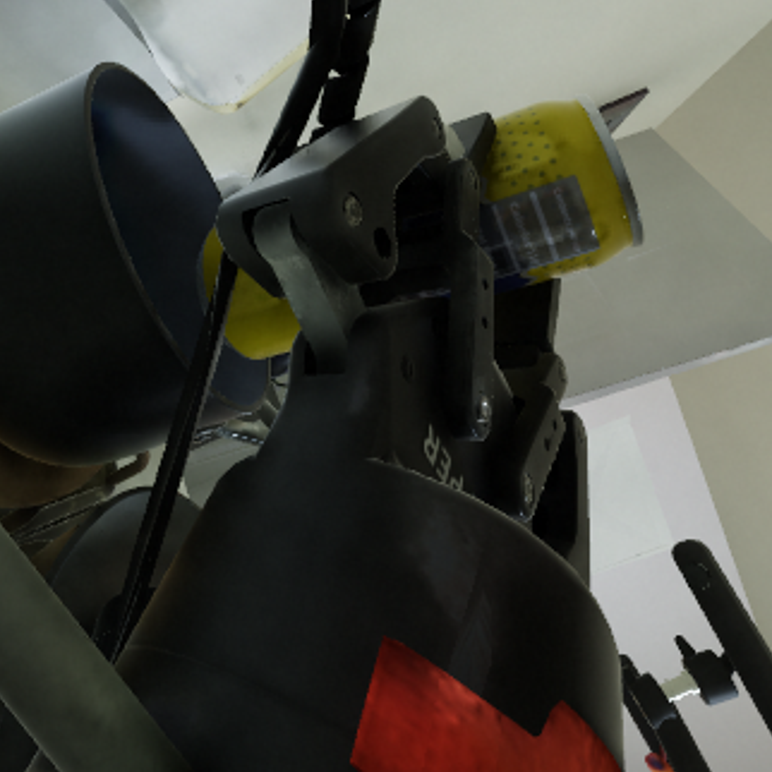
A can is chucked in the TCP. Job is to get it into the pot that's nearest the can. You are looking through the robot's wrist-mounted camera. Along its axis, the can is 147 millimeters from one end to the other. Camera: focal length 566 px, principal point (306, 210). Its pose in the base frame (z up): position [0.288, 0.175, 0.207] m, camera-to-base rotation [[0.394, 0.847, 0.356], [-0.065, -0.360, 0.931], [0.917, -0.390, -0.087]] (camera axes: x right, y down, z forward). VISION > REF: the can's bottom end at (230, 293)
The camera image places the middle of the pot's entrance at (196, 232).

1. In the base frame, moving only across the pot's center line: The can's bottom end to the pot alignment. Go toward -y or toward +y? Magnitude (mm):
Hard to tell from this view: somewhere between 26.0 mm +y and 38.0 mm +y. I'd look again from closer, or from another side.
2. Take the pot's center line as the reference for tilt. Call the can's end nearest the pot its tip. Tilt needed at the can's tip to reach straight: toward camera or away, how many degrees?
Toward, 15°
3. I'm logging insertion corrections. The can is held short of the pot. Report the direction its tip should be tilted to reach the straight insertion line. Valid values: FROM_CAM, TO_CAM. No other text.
TO_CAM
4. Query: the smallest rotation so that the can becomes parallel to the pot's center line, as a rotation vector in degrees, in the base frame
[-15, 3, 0]
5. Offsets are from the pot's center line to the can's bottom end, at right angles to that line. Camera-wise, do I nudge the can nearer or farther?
farther
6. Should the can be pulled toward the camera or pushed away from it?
pushed
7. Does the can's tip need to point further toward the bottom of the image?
Yes
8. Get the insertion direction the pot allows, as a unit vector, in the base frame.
[0.00, 0.00, -1.00]
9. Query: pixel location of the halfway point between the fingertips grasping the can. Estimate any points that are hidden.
(496, 198)
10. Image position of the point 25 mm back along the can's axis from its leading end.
(282, 276)
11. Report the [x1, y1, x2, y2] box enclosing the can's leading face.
[194, 238, 260, 352]
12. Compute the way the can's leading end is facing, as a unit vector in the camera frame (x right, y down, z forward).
[-0.88, 0.33, 0.35]
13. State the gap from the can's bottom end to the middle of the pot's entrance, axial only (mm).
10.6
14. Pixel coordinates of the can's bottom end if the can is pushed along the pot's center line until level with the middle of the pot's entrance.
(206, 303)
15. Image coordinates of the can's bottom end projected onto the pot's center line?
(216, 223)
